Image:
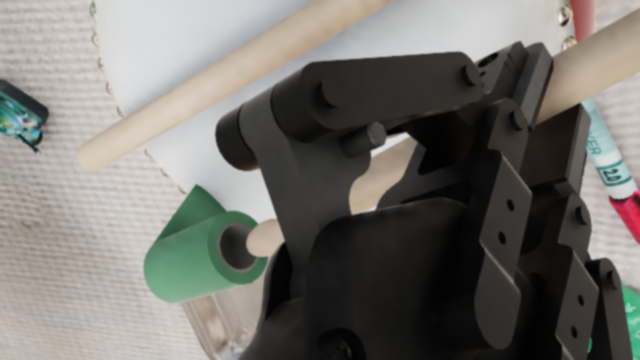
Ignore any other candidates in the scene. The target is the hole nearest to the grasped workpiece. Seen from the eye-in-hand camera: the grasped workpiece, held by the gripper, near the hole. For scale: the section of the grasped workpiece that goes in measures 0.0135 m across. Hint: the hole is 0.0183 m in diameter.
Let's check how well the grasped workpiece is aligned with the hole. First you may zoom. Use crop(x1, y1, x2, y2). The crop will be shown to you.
crop(190, 200, 290, 300)
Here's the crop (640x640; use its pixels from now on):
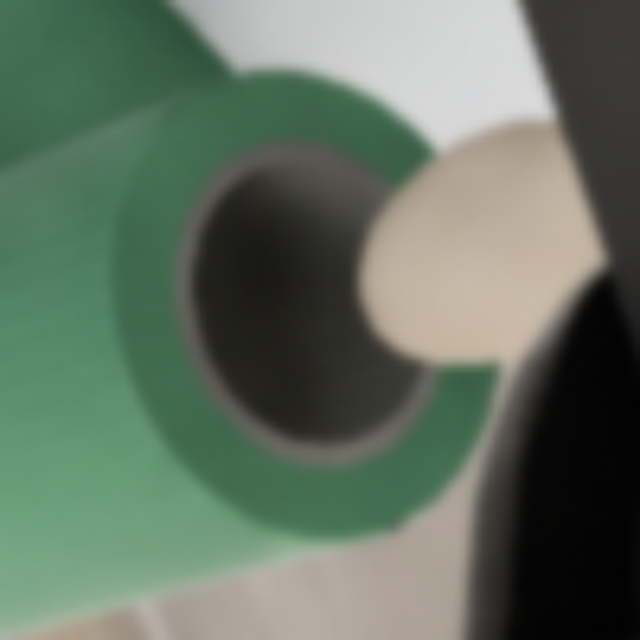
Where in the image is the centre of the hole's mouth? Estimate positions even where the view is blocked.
[313, 301]
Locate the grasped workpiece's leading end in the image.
[387, 306]
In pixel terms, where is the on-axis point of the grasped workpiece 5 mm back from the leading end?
[444, 276]
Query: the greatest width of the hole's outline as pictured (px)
290 px
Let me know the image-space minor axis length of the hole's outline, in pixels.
231 px
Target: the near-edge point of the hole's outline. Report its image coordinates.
[200, 340]
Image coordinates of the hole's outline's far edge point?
[421, 264]
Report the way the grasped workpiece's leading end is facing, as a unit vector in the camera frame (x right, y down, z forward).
[-0.75, 0.43, 0.50]
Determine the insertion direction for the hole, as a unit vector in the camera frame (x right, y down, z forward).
[-0.67, 0.28, 0.69]
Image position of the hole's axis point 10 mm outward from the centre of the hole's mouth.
[408, 268]
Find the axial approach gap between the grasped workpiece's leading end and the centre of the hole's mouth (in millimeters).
9.0 mm
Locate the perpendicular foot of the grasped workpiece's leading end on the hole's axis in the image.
[398, 271]
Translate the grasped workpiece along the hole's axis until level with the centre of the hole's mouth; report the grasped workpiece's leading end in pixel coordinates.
[303, 335]
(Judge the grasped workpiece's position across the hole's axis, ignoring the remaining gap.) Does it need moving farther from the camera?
Yes.
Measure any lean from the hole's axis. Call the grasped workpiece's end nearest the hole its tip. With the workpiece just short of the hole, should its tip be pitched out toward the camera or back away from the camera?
Back away from the camera
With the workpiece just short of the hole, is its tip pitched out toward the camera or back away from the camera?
Out toward the camera
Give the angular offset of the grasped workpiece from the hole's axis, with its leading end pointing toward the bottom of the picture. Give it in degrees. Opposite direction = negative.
7
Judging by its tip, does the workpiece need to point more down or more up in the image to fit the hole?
up
